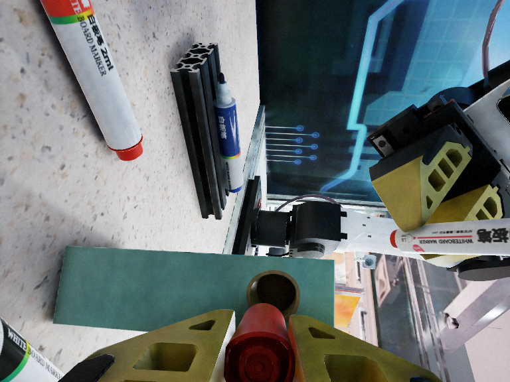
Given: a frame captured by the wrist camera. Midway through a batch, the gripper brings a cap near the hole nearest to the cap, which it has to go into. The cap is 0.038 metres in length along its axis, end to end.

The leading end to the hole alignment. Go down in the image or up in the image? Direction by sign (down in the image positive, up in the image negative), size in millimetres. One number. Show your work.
Leading end at (263, 325), hole at (273, 297)
Gap along the axis ≈ 5.1 mm
Pushed straight in, it lands at (264, 322)
Its miss has a component of 25.7 px down in the image
Scale that way ≈ 2.87 px/mm
Offset = 25.7 / 2.87 = 9.0 mm
Answer: -9.0
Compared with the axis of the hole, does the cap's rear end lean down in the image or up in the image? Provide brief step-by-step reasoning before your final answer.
Leading end at (263, 325)
30 mm back along its center line: (260, 357)
If it were straight, that would be at (252, 349)
The difference has a component of 7.4 px down in the image
At about 4.2 px/mm, that's 7.4 / 4.2 = 1.8 mm
Its rear end leans asin(1.8 / 30) = 3° that way, so its leading end points up in the image
Answer: Down
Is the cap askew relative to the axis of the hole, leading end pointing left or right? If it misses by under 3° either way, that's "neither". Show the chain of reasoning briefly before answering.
Leading end at (263, 325)
30 mm back along its center line: (260, 357)
If it were straight, that would be at (252, 349)
The difference has a component of 7.4 px right
At about 3.86 px/mm, that's 7.4 / 3.86 = 1.9 mm
Its rear end leans asin(1.9 / 30) = 4° that way, so its leading end points left
Answer: Left
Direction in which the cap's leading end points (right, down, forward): [0.05, 0.15, 0.99]
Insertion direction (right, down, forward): [0.12, 0.20, 0.97]
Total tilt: 5°
